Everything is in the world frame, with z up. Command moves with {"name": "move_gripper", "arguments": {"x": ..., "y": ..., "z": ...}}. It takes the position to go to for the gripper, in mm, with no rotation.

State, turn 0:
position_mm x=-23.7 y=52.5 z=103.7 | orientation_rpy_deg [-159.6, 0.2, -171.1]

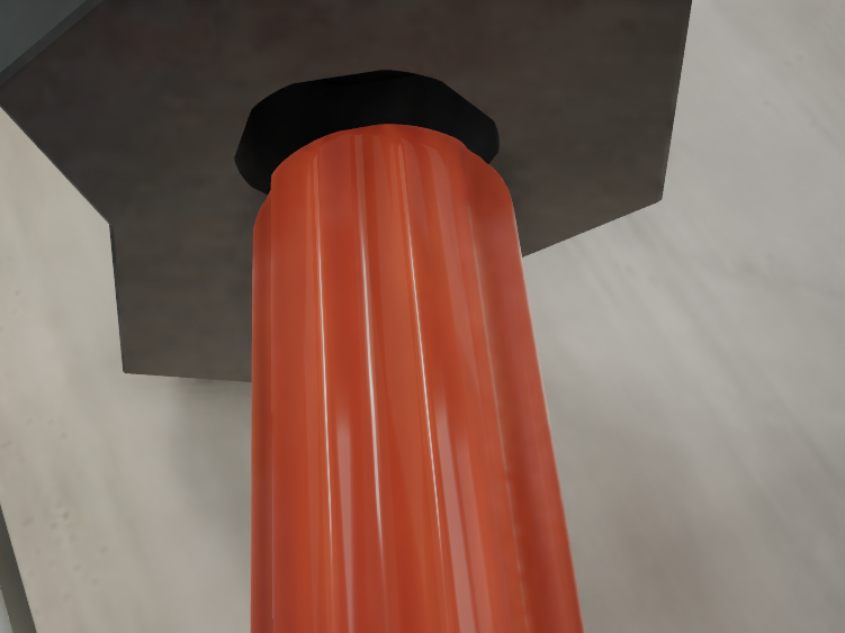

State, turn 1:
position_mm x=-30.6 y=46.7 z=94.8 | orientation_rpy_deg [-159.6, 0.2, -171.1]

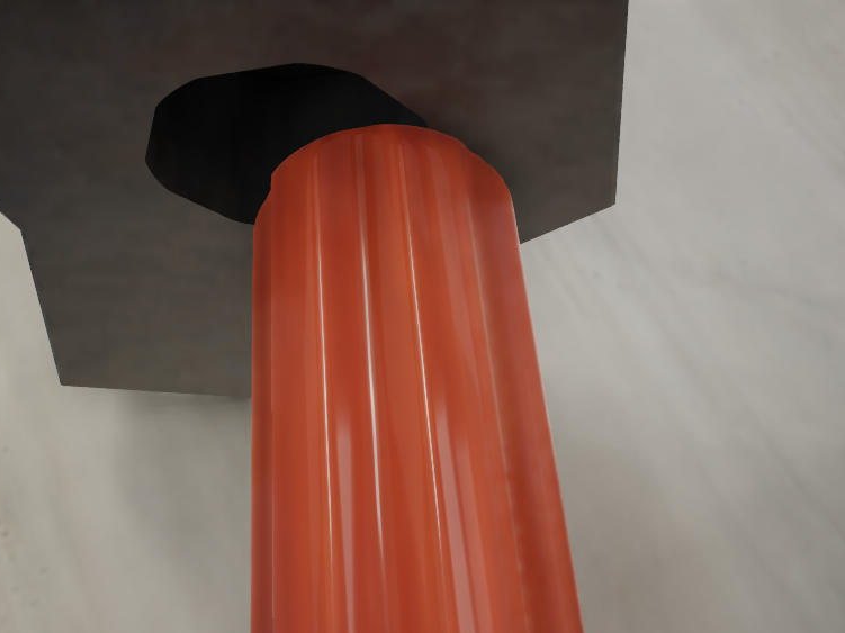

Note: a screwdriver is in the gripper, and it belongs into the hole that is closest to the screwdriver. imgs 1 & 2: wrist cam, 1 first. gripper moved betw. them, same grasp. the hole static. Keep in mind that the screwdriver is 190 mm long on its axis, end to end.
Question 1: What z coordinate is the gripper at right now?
94.8
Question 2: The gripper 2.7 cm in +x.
{"name": "move_gripper", "arguments": {"x": -3.6, "y": 46.7, "z": 94.8}}
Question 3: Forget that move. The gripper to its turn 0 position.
{"name": "move_gripper", "arguments": {"x": -23.7, "y": 52.5, "z": 103.7}}
